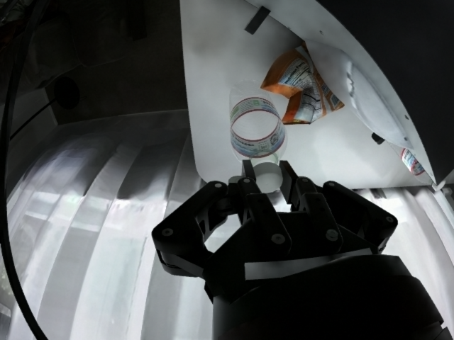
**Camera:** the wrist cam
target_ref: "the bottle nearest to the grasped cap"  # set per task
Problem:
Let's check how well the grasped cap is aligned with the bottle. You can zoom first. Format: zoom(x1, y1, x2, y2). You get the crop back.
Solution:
zoom(190, 120, 290, 220)
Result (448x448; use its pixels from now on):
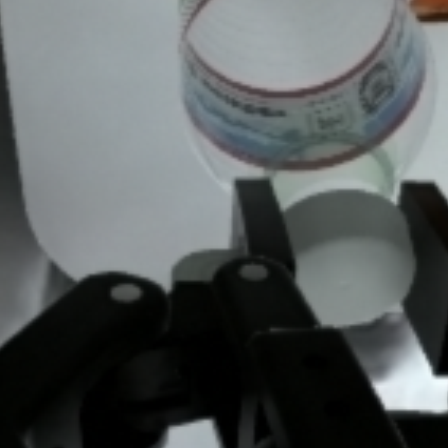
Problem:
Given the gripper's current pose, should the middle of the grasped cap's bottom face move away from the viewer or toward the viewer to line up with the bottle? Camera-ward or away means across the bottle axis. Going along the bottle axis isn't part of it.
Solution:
Away
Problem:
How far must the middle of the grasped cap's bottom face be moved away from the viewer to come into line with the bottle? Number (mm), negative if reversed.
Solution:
+2
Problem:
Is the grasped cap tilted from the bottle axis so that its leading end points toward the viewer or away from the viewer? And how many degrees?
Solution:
Toward, 5°
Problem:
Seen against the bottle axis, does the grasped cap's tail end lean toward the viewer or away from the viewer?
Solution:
Away
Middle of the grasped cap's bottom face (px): (337, 240)
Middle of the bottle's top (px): (328, 189)
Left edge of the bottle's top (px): (261, 202)
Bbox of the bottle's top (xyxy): [260, 134, 396, 238]
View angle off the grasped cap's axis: 49°
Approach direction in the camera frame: [0.01, -0.67, 0.74]
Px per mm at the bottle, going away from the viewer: 3.6
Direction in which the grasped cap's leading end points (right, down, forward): [0.00, -0.73, 0.68]
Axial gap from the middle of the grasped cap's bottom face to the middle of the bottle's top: 18 mm
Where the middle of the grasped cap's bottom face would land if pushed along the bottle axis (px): (325, 180)
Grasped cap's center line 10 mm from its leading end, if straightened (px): (343, 278)
